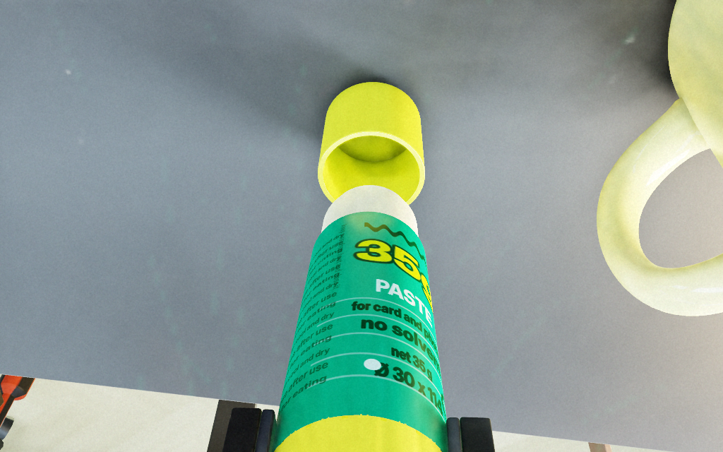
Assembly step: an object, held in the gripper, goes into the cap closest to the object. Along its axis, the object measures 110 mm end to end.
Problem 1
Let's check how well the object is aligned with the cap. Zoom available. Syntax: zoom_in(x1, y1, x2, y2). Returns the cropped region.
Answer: zoom_in(230, 12, 670, 452)
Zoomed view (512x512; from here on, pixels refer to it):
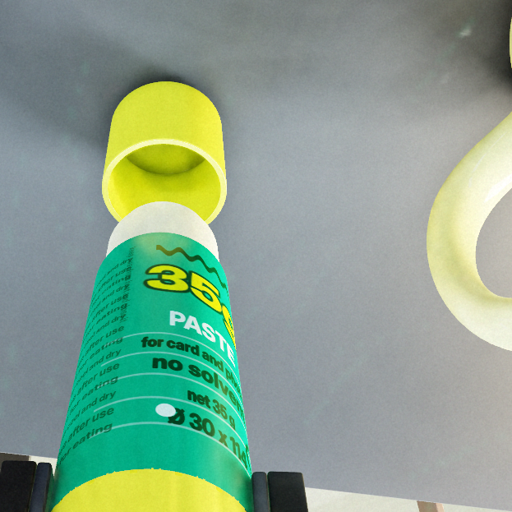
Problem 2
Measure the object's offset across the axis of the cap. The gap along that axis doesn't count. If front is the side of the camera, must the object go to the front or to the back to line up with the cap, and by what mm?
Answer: To the front, 12.8 mm.
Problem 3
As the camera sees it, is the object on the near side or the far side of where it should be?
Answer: the far side
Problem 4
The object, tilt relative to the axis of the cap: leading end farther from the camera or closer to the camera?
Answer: farther
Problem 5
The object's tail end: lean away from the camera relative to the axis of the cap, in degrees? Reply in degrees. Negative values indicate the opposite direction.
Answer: -15
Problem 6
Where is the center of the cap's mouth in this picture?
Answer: [164, 191]
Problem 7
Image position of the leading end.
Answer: [162, 245]
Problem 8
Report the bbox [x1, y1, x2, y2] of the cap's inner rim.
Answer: [107, 143, 220, 234]
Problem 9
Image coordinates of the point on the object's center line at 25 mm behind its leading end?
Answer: [160, 295]
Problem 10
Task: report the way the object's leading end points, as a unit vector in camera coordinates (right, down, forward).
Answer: [0.03, -0.44, 0.90]
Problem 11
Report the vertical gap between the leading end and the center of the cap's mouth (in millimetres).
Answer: 5.7
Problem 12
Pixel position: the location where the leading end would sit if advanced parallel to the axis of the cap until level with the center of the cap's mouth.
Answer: [163, 231]
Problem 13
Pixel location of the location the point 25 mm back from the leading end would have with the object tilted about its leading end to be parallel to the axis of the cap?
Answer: [160, 319]
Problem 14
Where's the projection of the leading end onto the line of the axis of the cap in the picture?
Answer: [163, 205]
